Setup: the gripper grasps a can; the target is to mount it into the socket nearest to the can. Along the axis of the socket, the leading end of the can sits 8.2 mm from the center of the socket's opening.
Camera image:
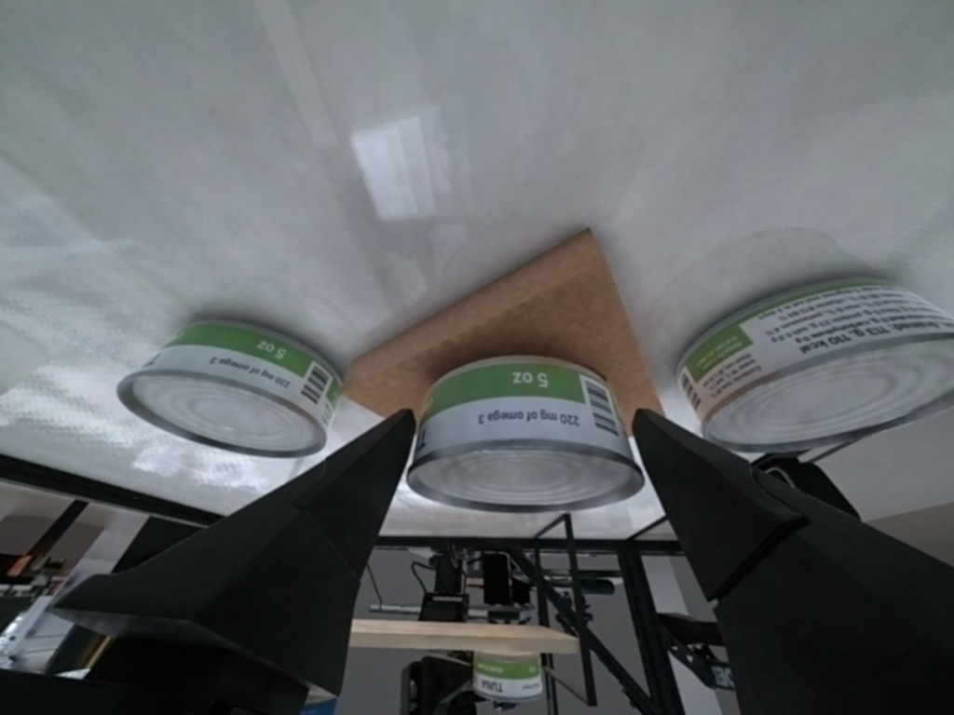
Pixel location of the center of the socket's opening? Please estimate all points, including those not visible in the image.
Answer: (526, 409)
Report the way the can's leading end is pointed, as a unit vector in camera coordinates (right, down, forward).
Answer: [0.04, -0.78, 0.63]
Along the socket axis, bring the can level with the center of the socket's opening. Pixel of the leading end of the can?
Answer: (514, 393)
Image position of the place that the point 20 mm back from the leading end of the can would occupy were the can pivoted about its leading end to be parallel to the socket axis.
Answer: (518, 451)
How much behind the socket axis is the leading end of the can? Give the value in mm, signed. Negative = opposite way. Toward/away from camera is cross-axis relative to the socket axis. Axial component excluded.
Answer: -15.4
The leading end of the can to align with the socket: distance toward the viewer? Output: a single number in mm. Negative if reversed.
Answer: -15.4
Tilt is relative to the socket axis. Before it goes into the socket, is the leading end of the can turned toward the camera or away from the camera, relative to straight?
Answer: toward
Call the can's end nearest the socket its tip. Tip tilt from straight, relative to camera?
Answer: 2° toward the camera.
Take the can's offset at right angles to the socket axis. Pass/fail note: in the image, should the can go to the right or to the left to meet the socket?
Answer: To the right
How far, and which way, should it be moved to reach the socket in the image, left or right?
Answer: 5.2 mm right
